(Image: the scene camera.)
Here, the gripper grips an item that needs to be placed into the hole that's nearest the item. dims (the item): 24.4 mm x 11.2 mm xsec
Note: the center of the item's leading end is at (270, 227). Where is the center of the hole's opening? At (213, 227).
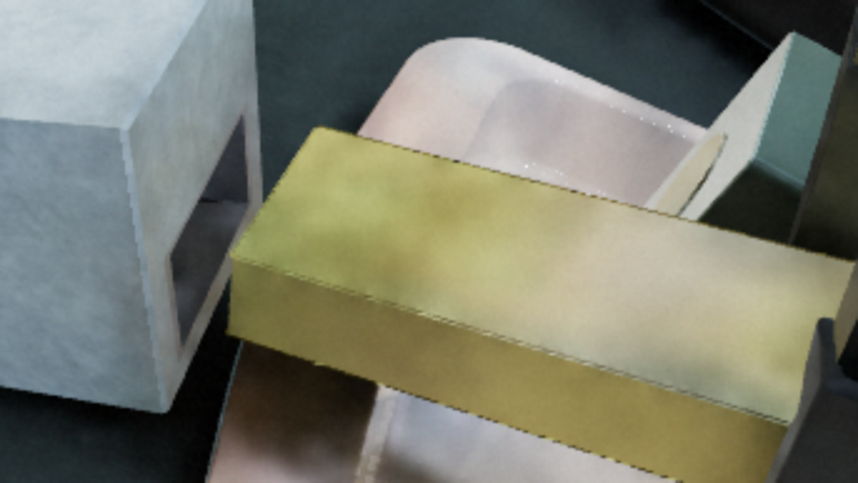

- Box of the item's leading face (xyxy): [223, 123, 316, 335]
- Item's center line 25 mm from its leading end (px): (499, 293)
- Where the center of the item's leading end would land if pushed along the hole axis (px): (219, 221)
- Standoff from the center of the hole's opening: 6 mm
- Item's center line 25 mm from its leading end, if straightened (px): (510, 253)
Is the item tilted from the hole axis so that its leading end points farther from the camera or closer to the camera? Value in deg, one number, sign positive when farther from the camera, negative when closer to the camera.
+1
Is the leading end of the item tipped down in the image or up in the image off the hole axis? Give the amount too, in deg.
9° up
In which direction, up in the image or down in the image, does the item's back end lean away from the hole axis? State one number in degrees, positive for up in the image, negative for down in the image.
-9
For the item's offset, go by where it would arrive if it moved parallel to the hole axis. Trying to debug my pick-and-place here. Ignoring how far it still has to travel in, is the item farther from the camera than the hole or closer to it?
Farther
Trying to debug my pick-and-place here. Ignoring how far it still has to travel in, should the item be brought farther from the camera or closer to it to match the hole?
Closer
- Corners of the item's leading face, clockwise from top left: (316, 123), (307, 204), (223, 335), (227, 254)
